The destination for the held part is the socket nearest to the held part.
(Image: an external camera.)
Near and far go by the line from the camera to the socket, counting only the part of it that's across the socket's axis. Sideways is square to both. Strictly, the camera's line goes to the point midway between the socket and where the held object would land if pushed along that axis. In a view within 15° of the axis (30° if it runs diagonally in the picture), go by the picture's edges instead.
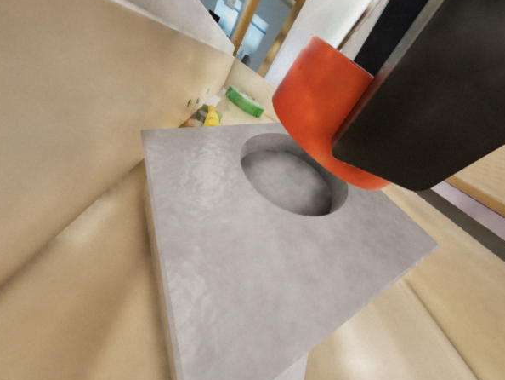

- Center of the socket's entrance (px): [294, 166]
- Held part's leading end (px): [327, 135]
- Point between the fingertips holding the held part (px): [347, 139]
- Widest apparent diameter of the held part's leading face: 142 px
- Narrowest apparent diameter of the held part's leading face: 43 px
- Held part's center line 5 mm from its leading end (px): [338, 124]
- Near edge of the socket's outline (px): [268, 201]
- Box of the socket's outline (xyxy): [240, 132, 348, 216]
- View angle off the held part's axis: 75.8°
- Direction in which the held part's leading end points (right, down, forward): [-0.42, 0.55, 0.73]
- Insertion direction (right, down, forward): [-0.19, 0.59, 0.78]
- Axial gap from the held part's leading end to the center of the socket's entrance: 18.0 mm
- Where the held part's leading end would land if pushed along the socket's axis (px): [303, 168]
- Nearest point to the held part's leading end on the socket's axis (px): [315, 132]
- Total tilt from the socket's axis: 13.8°
